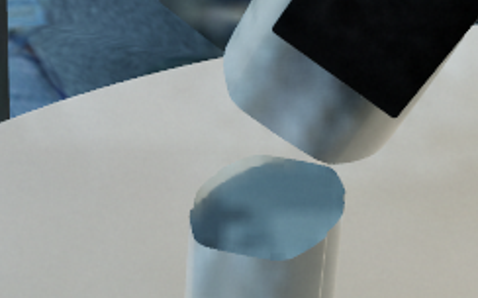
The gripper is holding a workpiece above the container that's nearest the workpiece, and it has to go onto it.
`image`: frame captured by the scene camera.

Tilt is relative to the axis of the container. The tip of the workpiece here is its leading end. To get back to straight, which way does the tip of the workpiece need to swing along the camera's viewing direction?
Toward the camera

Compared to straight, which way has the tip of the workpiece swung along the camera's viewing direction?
Away from the camera

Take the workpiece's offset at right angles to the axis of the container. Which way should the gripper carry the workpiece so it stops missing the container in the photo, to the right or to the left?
It should carry it to the left.

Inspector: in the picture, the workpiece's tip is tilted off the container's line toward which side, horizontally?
Left

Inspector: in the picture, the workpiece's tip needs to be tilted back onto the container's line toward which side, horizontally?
Right

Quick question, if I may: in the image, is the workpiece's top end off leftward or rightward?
It is off 26° rightward.
